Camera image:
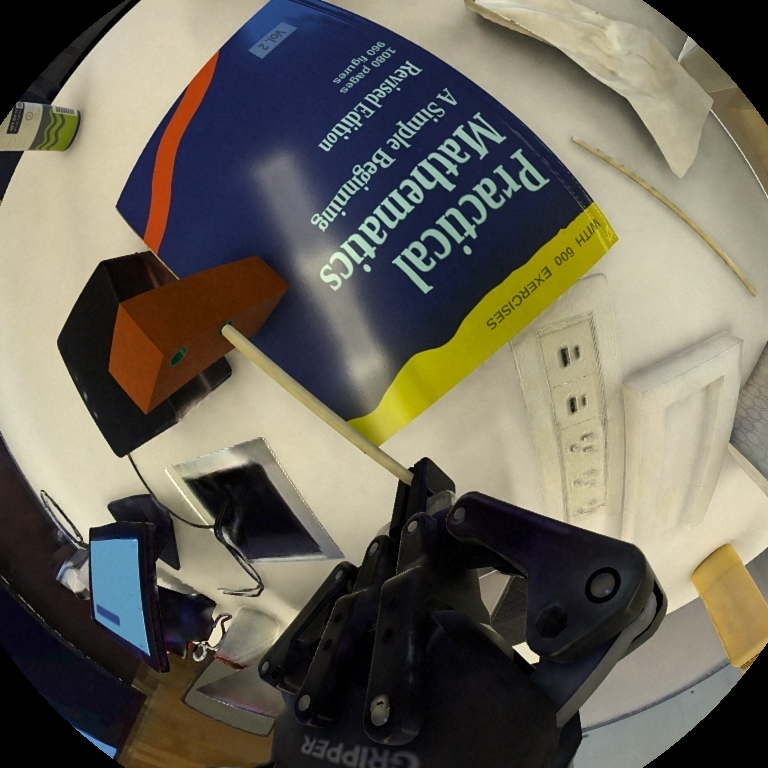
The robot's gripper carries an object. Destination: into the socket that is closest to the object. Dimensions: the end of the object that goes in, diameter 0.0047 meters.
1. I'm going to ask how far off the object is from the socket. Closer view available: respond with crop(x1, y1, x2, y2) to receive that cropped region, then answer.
crop(160, 280, 260, 380)
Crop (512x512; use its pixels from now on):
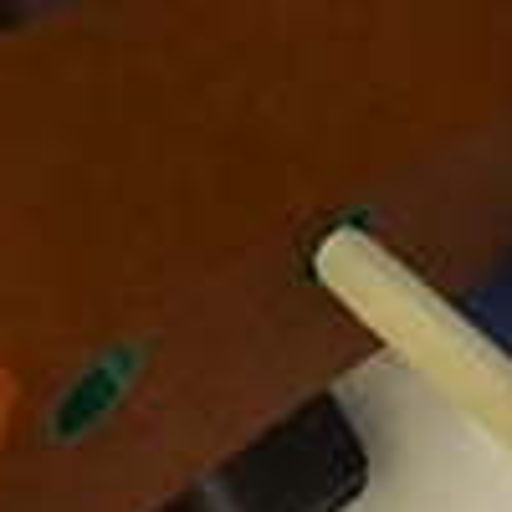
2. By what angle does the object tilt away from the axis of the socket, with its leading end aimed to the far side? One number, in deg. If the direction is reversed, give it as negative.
-3
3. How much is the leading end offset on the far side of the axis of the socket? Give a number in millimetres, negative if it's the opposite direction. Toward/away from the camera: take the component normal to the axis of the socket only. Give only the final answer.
-9
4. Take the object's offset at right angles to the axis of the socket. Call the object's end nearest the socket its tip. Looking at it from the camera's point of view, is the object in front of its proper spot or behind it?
front
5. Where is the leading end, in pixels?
(329, 245)
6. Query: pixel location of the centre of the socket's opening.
(334, 245)
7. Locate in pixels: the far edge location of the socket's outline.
(343, 255)
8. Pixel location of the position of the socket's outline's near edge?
(324, 235)
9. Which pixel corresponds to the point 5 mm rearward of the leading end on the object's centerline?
(380, 290)
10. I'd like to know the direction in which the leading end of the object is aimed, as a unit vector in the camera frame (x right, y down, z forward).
[-0.73, -0.64, -0.26]
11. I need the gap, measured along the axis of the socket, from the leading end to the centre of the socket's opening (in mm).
2
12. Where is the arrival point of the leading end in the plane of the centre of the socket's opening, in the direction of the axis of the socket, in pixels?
(308, 223)
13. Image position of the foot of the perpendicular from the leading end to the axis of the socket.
(354, 265)
